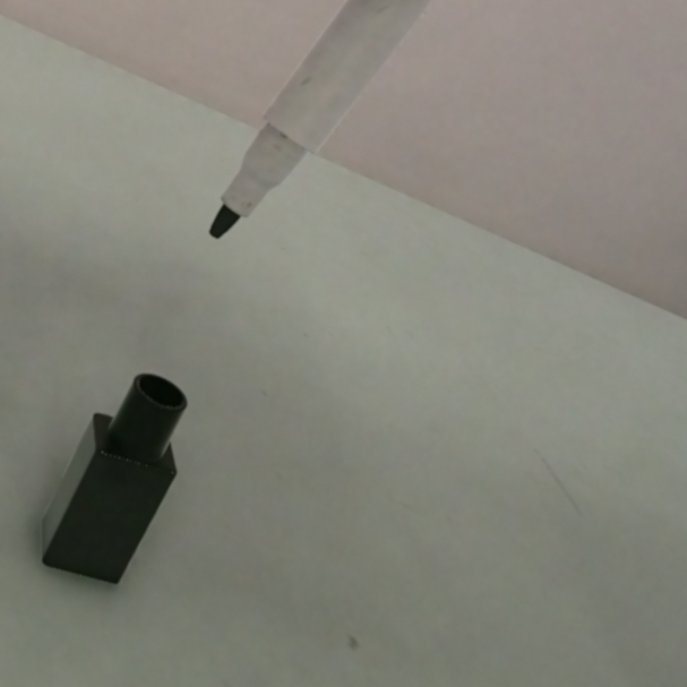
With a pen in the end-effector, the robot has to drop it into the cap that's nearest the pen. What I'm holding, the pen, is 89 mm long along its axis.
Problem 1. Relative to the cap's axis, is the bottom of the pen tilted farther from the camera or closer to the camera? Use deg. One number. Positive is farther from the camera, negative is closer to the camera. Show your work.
If it were straight, the pen would be seen about 72° from end-on
It's seen about 76° from end-on
Its top leans 76 - 72 = 4° farther from the camera, so its bottom points closer to the camera
Answer: -4
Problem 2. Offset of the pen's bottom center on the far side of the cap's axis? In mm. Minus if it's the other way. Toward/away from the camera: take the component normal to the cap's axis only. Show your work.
Bottom at [212, 236], cap at [160, 391]
Gap along the axis ≈ 26.5 mm
Pushed straight in, it lands at [139, 384]
Its miss has a component of 3.8 px closer to the camera
Scale that way ≈ 3.15 px/mm
Offset = 3.8 / 3.15 = 1.2 mm
Answer: -1.2
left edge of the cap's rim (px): [139, 379]
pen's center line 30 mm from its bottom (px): [341, 63]
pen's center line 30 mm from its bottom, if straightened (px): [307, 44]
